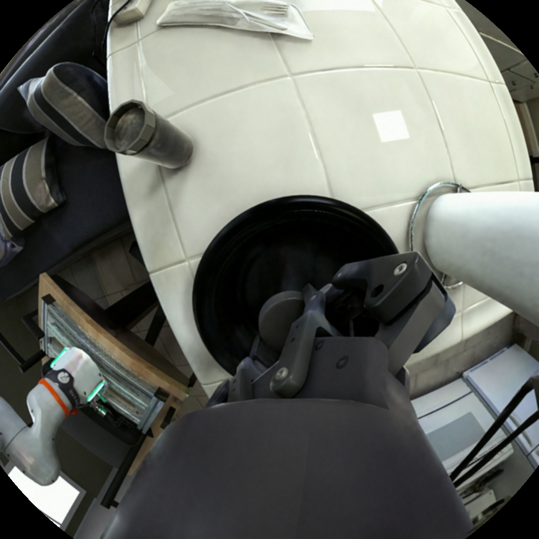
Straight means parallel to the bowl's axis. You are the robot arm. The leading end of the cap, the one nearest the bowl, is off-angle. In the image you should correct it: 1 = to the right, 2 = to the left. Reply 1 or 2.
1
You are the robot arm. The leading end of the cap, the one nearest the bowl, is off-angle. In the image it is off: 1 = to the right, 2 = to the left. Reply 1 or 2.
2
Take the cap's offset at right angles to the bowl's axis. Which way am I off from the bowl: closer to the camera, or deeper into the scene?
Closer to the camera.
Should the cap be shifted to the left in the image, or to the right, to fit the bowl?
It should be shifted to the right.
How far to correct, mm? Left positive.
-12 mm
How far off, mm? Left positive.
12 mm
